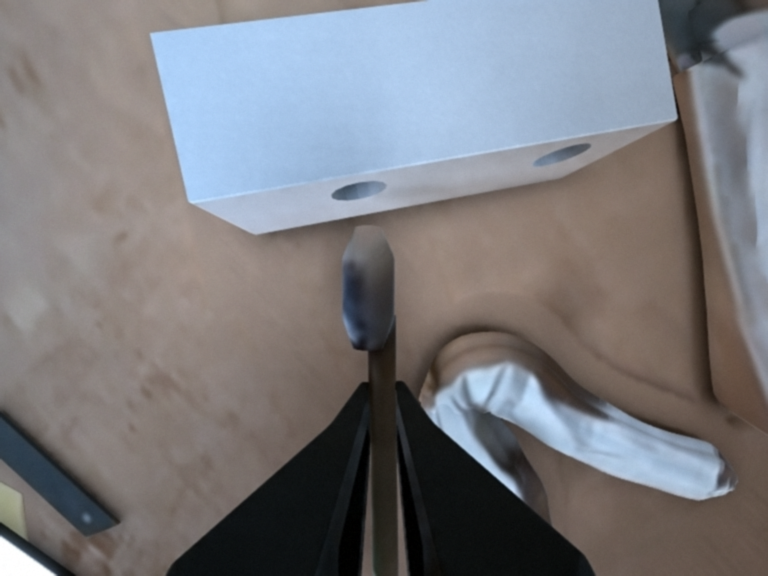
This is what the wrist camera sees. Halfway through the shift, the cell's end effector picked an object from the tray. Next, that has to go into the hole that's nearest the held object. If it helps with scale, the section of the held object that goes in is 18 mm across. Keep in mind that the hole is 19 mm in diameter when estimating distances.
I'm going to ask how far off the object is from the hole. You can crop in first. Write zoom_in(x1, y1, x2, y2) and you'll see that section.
zoom_in(230, 160, 520, 450)
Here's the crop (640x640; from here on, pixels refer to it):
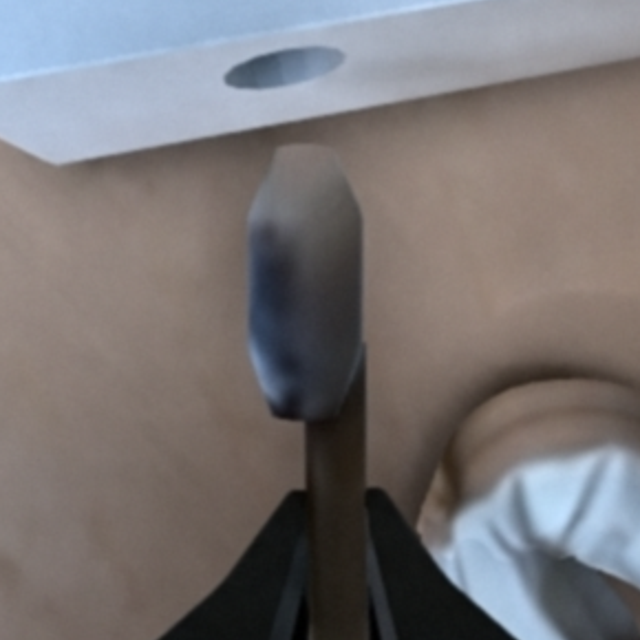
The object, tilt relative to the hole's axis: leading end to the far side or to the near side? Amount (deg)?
far side, 1°
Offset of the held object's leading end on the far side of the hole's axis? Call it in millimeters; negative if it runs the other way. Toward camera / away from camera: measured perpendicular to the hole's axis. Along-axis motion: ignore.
+1.5
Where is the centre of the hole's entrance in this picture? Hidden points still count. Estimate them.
(285, 69)
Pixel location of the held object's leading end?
(305, 149)
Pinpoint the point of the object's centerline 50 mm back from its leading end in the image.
(309, 469)
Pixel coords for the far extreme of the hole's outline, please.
(288, 85)
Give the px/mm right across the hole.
6.6
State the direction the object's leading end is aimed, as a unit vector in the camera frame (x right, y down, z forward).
[-0.01, -1.00, -0.02]
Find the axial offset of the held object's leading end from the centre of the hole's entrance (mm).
12.1 mm
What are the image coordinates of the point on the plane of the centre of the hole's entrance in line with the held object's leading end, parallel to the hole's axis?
(289, 71)
